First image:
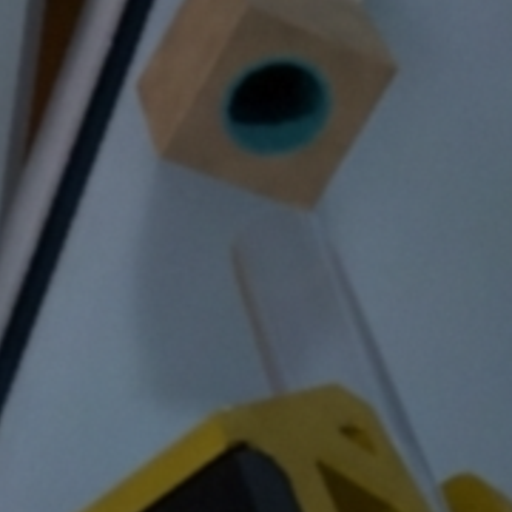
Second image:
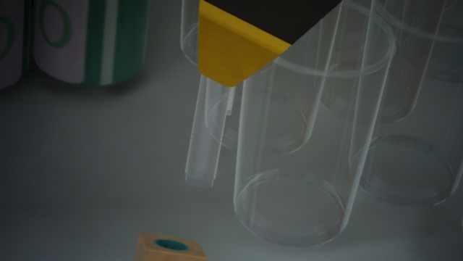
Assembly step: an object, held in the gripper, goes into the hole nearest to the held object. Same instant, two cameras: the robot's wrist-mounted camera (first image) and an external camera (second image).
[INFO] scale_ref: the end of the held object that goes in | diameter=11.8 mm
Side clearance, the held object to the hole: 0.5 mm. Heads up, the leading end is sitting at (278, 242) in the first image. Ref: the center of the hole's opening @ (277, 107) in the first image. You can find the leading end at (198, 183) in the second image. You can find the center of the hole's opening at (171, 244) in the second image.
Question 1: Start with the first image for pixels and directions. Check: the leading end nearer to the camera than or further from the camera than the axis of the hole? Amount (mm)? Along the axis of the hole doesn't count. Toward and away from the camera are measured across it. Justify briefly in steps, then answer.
The first image: leading end at (278, 242), hole at (277, 107)
The second image: leading end at (198, 183), hole at (171, 244)
Let g be the gap along the axis, d the offset away from the first image's camera, and s the offset to the right in the first image
s ≈ -6.1 mm
In the first image it looks 14.2 mm out along the axis: 0.52 g + 0.86 d + 0.02 s = 14.2
In the second image it looks 25.1 mm out along the axis: 0.97 g + 0.23 d + 0.13 s = 25.1
Solving: g = 26.6 mm, d = 0.6 mm
Answer: 0.6 mm further
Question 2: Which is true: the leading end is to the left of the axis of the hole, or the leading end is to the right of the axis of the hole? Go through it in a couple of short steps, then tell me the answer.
Leading end at (278, 242), hole at (277, 107)
Gap along the axis ≈ 26.6 mm
Pushed straight in, it lands at (234, 129)
Its miss has a component of 47.9 px to the left
Scale that way ≈ 7.89 px/mm
Offset = 47.9 / 7.89 = 6.1 mm
Answer: left
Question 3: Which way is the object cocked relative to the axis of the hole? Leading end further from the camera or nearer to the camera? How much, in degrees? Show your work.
Leading end at (278, 242)
20 mm back along its center line: (313, 336)
If it were straight, that would be at (319, 346)
The difference has a component of 10.8 px nearer to the camera
At about 7.58 px/mm, that's 10.8 / 7.58 = 1.4 mm
Its back end leans asin(1.4 / 20) = 4° that way, so its leading end points further from the camera
Answer: 4° further
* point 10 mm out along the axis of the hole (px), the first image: (294, 145)
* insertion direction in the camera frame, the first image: [-0.26, -0.45, 0.85]
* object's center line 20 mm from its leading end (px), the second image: (207, 133)
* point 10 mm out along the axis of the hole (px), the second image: (176, 220)
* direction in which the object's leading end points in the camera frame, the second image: [-0.17, 0.96, 0.24]
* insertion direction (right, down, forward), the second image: [-0.20, 0.96, 0.18]
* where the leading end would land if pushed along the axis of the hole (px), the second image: (185, 249)
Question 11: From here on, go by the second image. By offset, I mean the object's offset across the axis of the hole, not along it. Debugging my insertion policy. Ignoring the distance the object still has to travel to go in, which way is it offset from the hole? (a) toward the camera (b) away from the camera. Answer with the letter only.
a
